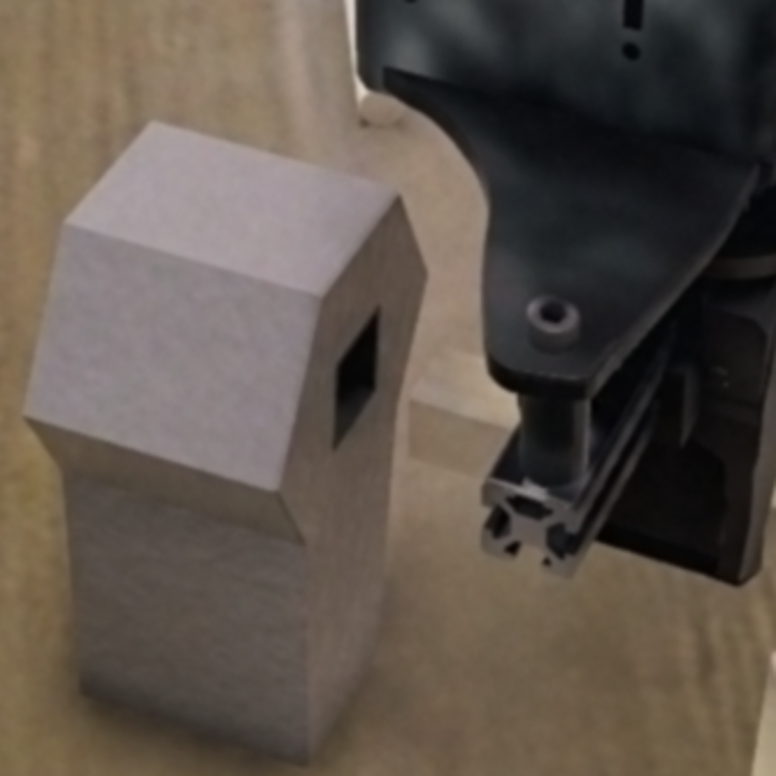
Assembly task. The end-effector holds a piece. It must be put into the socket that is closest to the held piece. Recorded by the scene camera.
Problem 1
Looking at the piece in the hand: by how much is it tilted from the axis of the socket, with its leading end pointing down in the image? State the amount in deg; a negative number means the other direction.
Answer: -0.4
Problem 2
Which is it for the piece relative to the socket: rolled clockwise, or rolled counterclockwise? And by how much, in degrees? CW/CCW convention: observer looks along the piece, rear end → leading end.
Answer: 4.3° counterclockwise
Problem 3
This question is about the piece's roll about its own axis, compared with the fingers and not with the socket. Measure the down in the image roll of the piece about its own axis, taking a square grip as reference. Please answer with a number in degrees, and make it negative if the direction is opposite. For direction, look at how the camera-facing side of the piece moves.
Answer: -1.4
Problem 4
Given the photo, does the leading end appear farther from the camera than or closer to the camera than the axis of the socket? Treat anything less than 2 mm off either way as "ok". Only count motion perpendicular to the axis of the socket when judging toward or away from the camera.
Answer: Farther
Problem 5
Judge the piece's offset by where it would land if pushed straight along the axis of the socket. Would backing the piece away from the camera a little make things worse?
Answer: Yes
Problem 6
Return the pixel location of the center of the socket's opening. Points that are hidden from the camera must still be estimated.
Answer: x=356, y=377
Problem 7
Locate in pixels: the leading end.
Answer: x=423, y=401
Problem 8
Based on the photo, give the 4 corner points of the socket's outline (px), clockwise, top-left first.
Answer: x=377, y=312, x=374, y=388, x=336, y=443, x=338, y=366
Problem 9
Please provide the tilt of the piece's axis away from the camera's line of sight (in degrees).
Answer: 73.1
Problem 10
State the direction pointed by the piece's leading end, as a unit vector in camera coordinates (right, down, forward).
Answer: [-0.92, -0.28, 0.27]
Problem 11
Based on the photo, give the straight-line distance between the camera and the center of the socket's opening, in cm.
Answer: 37.4 cm
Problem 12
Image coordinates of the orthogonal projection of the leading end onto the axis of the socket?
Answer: x=418, y=395
